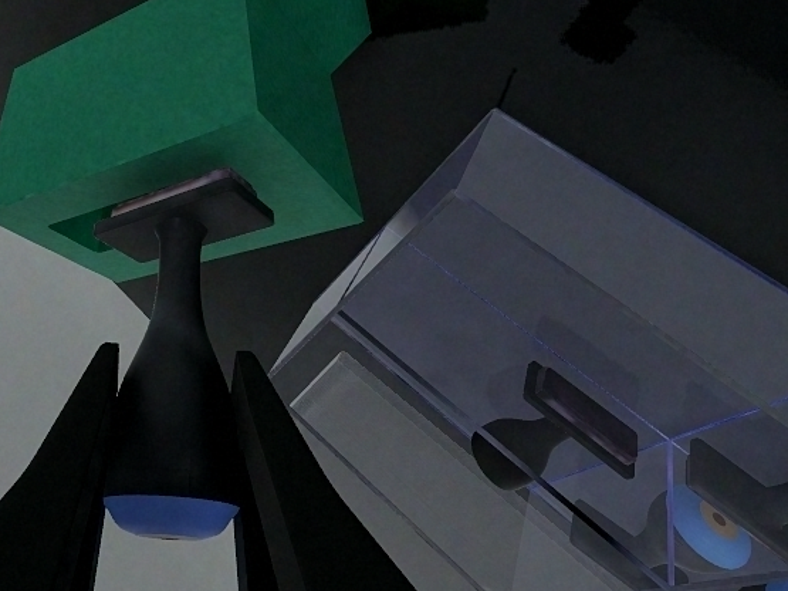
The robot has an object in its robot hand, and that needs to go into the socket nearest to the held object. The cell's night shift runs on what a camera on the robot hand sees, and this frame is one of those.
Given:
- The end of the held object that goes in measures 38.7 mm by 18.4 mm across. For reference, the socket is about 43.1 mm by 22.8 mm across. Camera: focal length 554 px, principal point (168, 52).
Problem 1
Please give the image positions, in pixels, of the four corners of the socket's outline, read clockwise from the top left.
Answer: (45, 226), (171, 185), (218, 219), (97, 253)
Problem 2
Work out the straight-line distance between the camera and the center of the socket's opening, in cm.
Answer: 16.1 cm
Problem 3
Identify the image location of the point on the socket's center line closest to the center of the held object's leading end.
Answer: (129, 242)
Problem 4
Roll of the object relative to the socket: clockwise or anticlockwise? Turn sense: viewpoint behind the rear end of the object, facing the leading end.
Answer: Anticlockwise
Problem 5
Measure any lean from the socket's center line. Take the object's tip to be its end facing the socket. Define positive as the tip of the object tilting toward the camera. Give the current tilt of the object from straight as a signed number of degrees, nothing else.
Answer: -2
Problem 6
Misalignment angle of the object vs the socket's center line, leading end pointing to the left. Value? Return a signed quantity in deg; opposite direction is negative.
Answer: -2
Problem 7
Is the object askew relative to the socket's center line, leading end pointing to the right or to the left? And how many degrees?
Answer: Right, 2°
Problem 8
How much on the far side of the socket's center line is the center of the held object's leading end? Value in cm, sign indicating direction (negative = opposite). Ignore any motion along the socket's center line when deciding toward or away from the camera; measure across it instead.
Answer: -2.7
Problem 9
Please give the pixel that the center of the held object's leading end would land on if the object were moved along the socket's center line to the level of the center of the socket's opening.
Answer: (182, 175)
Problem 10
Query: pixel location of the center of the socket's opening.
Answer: (130, 223)
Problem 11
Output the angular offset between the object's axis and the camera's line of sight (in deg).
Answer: 60°
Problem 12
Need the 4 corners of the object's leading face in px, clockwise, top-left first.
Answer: (111, 204), (228, 162), (258, 188), (143, 225)
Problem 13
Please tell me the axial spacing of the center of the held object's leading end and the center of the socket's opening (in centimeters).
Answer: 0.6 cm
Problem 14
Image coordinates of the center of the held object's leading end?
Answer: (182, 196)
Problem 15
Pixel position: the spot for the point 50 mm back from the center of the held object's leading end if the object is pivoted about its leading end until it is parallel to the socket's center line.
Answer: (182, 460)
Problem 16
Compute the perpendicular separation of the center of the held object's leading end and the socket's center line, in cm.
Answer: 3.0 cm
